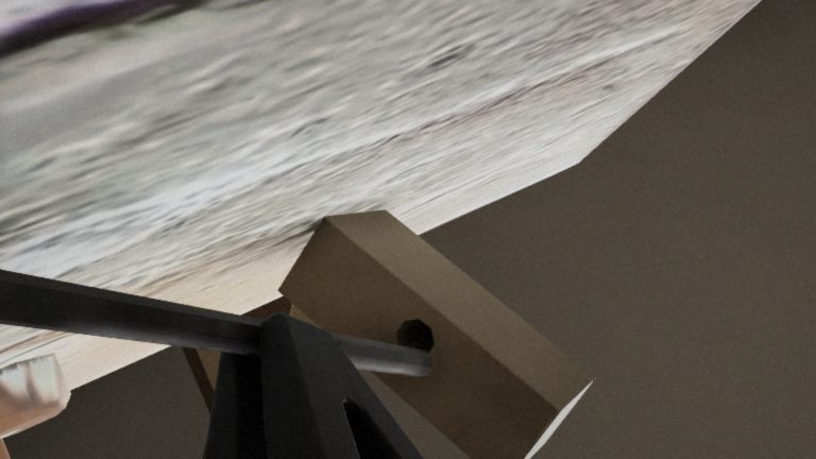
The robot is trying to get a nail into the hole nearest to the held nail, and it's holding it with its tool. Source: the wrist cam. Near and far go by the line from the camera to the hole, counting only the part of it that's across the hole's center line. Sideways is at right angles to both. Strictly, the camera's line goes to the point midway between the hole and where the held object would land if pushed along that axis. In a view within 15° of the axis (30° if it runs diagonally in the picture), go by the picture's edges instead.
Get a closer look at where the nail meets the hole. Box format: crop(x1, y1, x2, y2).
crop(300, 229, 530, 459)
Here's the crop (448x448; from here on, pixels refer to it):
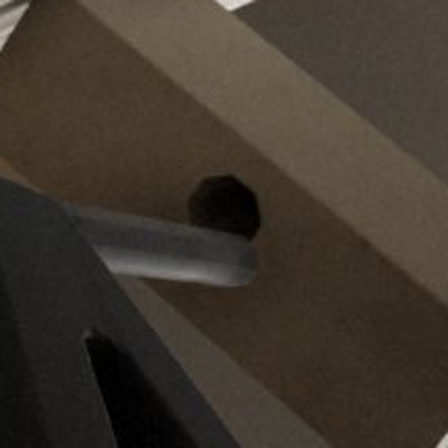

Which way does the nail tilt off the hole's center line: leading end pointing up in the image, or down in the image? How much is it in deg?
Down, 14°

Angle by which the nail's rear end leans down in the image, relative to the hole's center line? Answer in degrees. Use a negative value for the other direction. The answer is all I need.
-14

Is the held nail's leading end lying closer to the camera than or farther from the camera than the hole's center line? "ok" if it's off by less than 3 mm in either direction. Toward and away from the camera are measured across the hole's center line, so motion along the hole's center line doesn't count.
Closer

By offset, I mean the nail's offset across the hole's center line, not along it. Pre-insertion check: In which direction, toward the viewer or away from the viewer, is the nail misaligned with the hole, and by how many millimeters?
Toward the viewer, 4.6 mm
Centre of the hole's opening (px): [223, 214]
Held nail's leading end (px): [237, 261]
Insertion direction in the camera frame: [0.40, -0.06, 0.92]
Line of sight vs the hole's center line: 25°
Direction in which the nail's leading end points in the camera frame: [0.41, 0.19, 0.89]
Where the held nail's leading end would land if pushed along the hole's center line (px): [278, 240]
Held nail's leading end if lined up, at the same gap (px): [179, 233]
